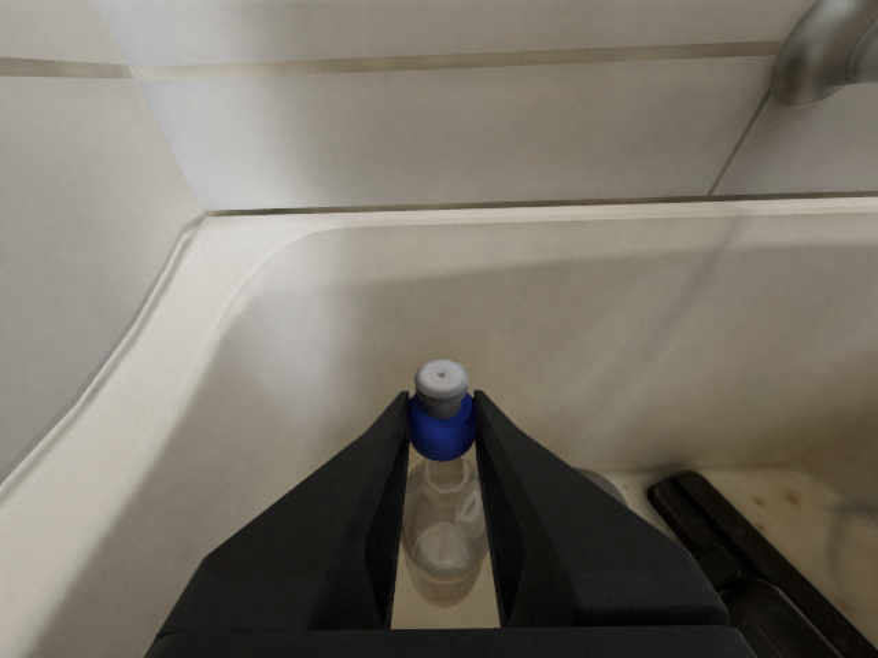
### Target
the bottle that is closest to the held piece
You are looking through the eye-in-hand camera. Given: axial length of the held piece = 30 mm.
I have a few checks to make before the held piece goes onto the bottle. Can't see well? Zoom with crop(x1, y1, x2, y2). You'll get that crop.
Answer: crop(340, 340, 540, 540)
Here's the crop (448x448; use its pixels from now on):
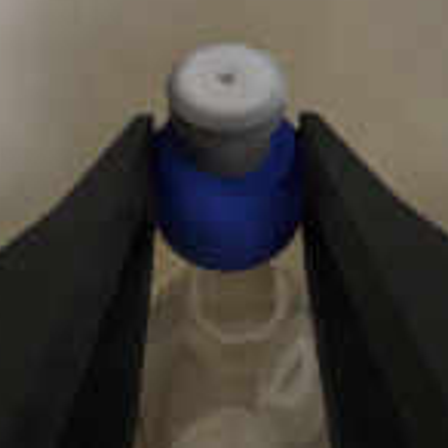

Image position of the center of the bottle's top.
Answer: [238, 290]

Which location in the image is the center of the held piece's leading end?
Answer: [227, 201]

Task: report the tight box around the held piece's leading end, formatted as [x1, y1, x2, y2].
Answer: [153, 143, 302, 272]

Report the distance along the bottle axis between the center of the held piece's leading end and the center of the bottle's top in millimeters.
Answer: 31 mm

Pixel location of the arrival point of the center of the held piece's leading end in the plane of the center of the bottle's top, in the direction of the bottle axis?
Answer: [227, 279]

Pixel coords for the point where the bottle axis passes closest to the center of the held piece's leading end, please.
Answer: [241, 213]

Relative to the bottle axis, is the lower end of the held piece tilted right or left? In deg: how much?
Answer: Right, 1°

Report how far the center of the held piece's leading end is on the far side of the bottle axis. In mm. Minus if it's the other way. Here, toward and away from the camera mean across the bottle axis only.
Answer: 2

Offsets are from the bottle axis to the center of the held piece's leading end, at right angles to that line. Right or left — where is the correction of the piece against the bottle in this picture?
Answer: Right

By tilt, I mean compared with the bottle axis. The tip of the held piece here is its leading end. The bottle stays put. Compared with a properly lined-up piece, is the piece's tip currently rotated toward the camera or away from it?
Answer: The tip is rotated 6° toward the camera.

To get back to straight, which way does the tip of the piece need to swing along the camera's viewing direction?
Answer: Away from the camera
